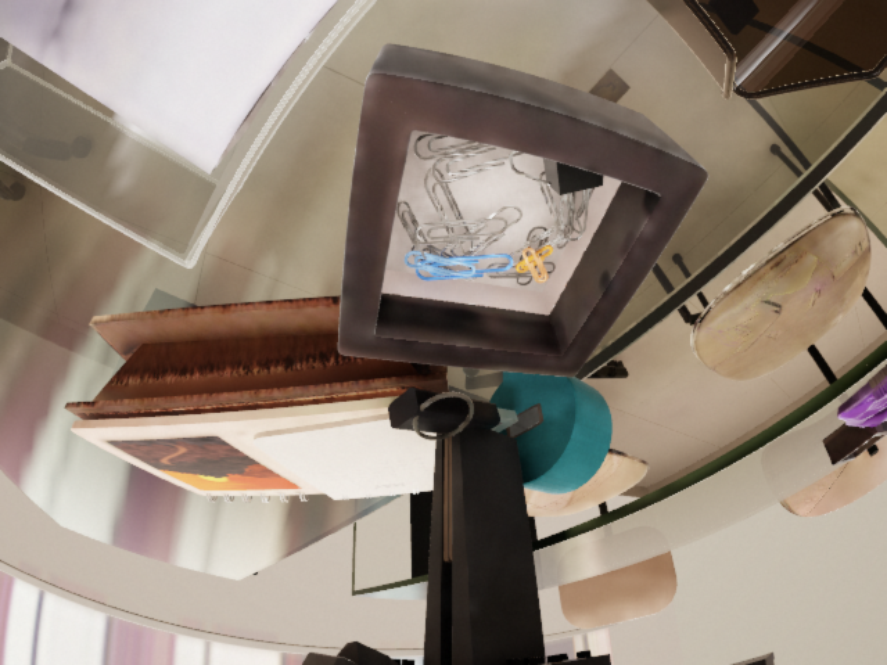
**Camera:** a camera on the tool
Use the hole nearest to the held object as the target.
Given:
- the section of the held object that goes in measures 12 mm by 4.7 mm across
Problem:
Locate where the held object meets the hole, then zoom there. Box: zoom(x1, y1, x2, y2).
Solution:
zoom(390, 290, 590, 490)
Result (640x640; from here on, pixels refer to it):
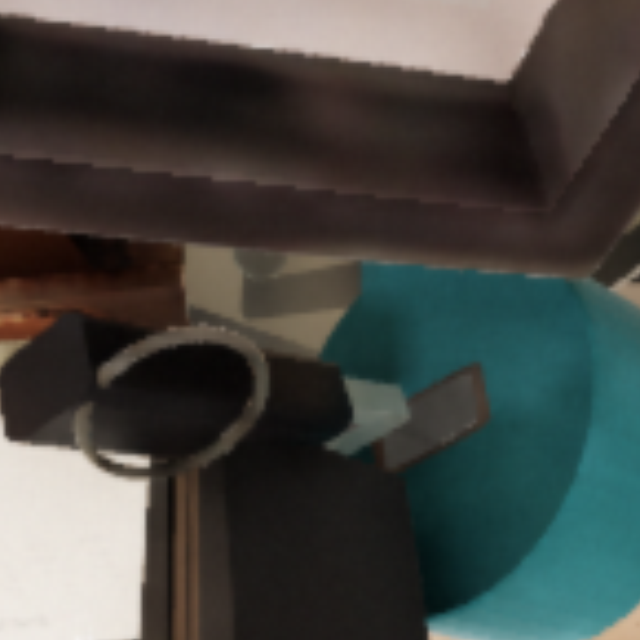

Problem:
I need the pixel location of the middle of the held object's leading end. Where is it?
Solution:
[367, 424]

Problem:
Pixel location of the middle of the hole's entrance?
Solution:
[428, 422]

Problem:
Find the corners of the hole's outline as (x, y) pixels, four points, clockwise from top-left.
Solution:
[379, 420], [469, 369], [479, 423], [386, 472]

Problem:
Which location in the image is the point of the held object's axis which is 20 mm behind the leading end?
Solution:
[247, 408]

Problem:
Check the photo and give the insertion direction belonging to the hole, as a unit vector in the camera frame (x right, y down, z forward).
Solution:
[0.77, 0.39, 0.50]

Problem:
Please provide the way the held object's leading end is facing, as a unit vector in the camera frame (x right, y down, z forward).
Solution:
[0.73, 0.23, 0.64]

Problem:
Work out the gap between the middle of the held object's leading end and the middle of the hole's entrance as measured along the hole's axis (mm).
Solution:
6.2

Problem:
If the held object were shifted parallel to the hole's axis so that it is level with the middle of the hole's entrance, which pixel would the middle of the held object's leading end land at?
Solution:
[403, 437]

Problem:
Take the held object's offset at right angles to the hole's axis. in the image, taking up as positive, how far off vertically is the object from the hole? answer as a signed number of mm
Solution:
-2.8 mm

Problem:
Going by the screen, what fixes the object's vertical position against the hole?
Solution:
Bring it higher

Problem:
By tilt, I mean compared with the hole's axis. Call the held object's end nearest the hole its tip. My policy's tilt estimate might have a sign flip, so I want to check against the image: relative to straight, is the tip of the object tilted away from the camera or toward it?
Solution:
The tip is tilted away from the camera.

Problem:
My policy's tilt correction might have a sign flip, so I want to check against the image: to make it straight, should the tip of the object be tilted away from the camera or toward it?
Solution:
The tip should be tilted toward the camera.

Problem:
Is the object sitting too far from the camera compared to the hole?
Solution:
Yes

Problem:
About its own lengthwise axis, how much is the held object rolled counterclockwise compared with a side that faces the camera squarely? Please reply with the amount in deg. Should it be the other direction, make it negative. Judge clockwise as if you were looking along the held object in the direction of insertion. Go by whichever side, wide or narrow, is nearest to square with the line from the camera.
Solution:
31

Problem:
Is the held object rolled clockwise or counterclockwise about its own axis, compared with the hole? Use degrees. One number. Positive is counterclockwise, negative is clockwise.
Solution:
2

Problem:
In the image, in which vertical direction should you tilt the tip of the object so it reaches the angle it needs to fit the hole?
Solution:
Down

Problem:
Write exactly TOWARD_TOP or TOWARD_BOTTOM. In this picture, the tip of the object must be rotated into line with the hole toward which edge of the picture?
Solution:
TOWARD_BOTTOM

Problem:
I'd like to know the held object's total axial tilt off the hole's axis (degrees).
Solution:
12
